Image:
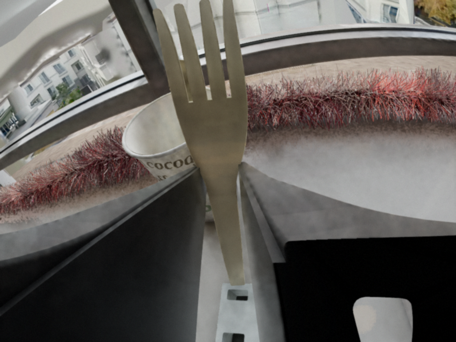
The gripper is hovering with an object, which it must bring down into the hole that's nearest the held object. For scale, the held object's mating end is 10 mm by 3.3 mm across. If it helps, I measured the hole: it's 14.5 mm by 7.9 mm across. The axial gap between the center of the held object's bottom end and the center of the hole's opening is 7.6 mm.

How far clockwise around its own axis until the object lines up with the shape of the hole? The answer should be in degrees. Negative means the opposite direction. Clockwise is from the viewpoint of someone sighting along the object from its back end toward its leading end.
8
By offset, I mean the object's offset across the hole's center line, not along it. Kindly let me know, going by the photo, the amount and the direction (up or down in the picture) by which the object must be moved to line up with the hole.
Down, 6.4 mm
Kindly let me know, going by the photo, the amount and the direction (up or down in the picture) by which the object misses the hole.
Up, 6.4 mm
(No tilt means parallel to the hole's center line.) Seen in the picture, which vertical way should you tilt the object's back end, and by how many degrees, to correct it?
Down, 9°
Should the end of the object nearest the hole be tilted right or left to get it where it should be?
right
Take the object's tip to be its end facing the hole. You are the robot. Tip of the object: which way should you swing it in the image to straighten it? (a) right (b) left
a
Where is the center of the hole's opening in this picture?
(237, 294)
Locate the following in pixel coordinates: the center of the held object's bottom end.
(237, 283)
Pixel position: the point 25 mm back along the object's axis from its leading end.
(234, 266)
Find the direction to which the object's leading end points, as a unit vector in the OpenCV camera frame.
[0.10, 0.78, 0.62]
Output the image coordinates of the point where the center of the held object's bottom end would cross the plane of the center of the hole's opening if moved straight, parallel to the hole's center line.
(240, 285)
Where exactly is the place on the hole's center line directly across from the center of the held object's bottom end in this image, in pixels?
(234, 292)
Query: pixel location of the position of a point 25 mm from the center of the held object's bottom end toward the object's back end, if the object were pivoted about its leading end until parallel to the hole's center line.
(228, 273)
